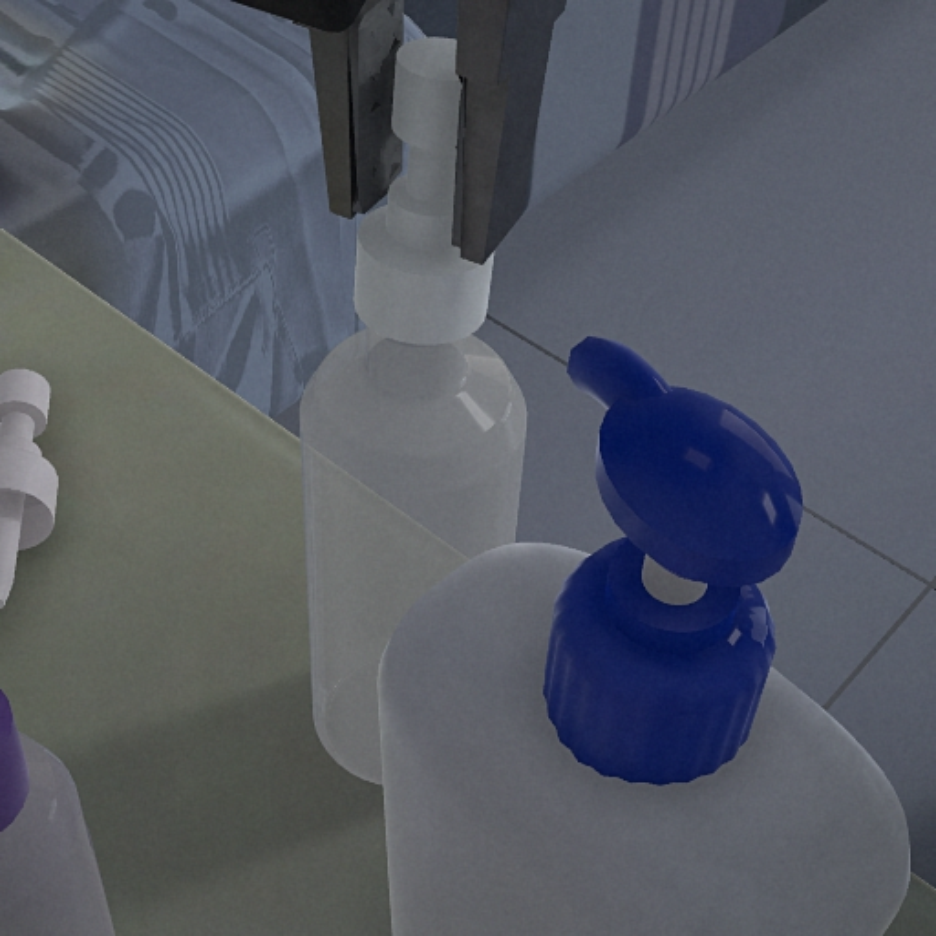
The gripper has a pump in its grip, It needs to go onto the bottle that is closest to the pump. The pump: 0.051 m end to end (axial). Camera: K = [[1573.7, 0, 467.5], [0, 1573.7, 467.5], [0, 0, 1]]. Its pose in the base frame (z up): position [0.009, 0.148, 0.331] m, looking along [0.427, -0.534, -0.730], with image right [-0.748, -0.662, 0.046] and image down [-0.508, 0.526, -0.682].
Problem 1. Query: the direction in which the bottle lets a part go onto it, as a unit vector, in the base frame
[0.00, 0.00, -1.00]

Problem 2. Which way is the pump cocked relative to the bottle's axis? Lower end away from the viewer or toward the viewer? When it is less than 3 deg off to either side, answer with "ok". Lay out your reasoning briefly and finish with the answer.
If it were straight, the pump would be seen about 49° from end-on
It's seen about 57° from end-on
Its top leans 57 - 49 = 8° away from the viewer, so its lower end points toward the viewer
=> Toward

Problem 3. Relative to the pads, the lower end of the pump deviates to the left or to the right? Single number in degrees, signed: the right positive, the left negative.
-1

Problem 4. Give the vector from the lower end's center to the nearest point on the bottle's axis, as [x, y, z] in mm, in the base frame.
[0.2, 0.6, 0.0]

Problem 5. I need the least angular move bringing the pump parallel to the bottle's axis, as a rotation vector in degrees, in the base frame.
[-8, -2, 0]

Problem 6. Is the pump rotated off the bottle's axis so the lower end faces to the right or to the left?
Left

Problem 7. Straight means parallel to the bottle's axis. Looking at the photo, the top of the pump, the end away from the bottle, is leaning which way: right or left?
right

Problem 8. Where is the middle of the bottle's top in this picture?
x=415, y=365

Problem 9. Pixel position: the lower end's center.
x=420, y=307

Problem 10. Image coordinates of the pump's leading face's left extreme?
x=353, y=300

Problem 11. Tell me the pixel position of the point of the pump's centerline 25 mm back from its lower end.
x=434, y=189

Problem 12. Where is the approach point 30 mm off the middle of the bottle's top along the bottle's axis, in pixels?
x=418, y=243

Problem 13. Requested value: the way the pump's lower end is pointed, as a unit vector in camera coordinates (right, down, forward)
[-0.12, 0.77, 0.63]

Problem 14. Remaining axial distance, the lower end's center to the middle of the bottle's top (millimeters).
14.7 mm

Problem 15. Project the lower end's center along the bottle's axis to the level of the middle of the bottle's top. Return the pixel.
x=418, y=364

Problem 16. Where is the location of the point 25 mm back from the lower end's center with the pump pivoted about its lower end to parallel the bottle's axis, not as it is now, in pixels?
x=423, y=199

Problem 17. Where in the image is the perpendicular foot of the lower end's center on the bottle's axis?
x=416, y=308
